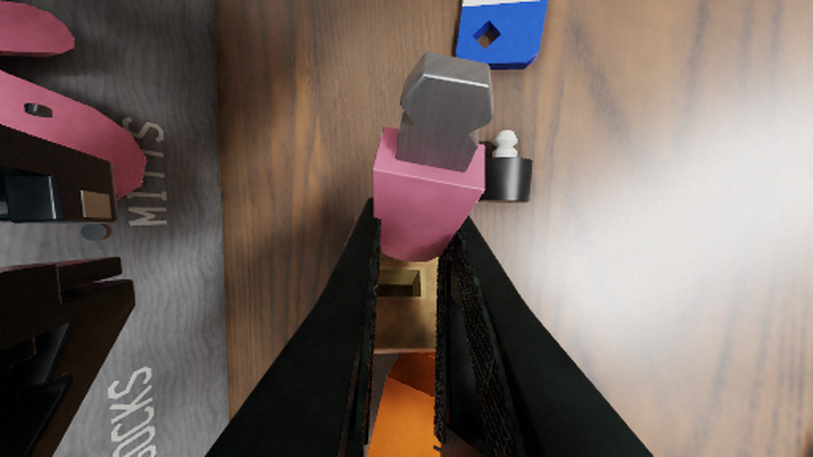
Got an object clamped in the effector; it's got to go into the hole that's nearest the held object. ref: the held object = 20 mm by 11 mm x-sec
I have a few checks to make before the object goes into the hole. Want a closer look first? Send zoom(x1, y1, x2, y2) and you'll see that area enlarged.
zoom(190, 0, 600, 410)
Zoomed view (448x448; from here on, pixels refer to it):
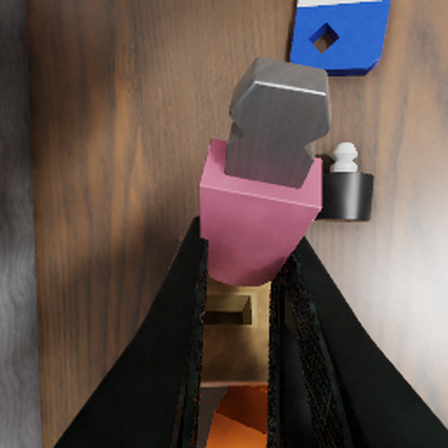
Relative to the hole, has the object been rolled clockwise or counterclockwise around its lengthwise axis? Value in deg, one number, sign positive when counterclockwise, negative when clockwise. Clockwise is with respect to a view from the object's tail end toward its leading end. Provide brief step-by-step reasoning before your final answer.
Across its leading end, its midline runs from (220, 265) to (253, 271)
Matched to the hole, that would run from (220, 268) to (253, 268)
So it's rolled about 10° clockwise
=> -10
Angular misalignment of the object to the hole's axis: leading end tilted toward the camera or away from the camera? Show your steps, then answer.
If it were straight, the object would be seen about 26° from end-on
It's seen about 23° from end-on
Its tail end leans 26 - 23 = 3° toward the camera, so its leading end points away from the camera
=> Away
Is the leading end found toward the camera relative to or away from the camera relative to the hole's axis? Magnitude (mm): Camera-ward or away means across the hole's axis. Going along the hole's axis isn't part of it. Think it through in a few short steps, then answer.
Leading end at (237, 268), hole at (225, 309)
Gap along the axis ≈ 31.0 mm
Pushed straight in, it lands at (227, 300)
Its miss has a component of 8.8 px away from the camera
Scale that way ≈ 2.41 px/mm
Offset = 8.8 / 2.41 = 3.7 mm
=> Away, 3.7 mm
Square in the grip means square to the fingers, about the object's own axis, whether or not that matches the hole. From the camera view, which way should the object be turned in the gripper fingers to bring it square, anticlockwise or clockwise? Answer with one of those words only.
anticlockwise
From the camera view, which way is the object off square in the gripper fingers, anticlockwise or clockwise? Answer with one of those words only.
clockwise
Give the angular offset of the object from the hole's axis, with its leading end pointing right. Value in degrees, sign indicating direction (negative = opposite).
0
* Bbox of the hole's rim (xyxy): [198, 294, 252, 324]
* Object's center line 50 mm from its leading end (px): (273, 136)
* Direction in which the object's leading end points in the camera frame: [-0.10, 0.44, 0.89]
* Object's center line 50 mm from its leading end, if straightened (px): (279, 127)
